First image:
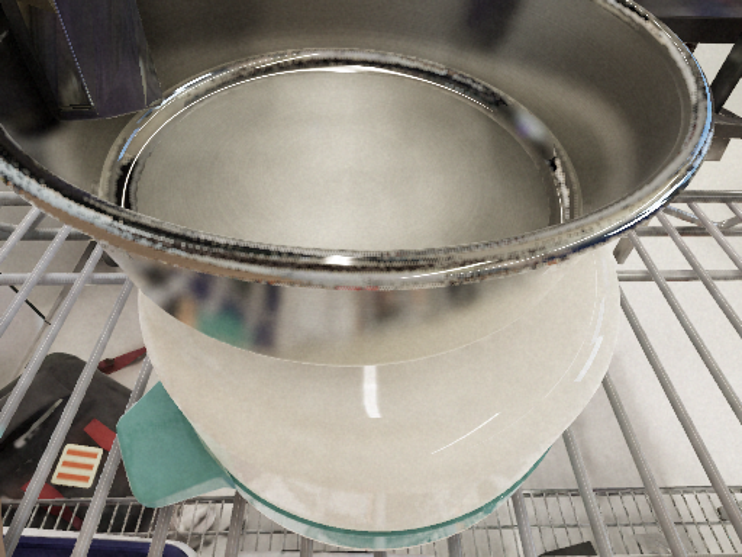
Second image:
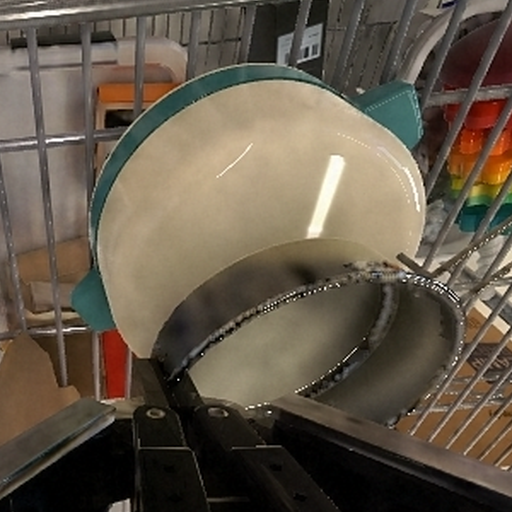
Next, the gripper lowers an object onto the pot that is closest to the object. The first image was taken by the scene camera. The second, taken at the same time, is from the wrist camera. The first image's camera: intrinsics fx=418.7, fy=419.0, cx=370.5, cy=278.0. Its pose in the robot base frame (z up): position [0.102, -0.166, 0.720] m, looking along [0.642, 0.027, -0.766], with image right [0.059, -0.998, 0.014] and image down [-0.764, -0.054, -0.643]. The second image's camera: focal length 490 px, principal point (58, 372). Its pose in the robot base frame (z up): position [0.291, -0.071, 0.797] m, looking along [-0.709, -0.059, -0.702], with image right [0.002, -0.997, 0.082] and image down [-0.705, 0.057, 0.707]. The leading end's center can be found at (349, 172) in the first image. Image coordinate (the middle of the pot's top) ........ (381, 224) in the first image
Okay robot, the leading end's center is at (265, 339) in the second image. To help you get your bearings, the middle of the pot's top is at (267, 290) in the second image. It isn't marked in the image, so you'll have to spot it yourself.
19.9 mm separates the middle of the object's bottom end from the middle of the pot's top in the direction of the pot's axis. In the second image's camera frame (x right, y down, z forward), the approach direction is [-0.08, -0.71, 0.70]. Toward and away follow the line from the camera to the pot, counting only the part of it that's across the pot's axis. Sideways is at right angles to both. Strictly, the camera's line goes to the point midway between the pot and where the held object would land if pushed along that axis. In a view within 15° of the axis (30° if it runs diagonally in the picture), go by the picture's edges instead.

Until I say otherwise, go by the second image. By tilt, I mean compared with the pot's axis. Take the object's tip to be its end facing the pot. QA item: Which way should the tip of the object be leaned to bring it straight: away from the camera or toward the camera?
The tip should be leaned 3° away from the camera.
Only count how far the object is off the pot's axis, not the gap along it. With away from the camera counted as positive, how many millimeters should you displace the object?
-1.3 mm
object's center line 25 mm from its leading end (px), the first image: (353, 40)
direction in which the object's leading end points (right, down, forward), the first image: [-0.06, 0.61, 0.79]
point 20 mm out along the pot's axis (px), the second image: (289, 323)
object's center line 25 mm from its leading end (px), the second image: (296, 390)
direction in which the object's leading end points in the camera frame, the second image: [-0.13, -0.73, 0.67]
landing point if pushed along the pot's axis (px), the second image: (246, 306)
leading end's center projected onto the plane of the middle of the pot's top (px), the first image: (351, 242)
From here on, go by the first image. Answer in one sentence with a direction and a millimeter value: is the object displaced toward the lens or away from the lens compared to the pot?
It is displaced 6.5 mm toward the lens.
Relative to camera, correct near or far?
Far
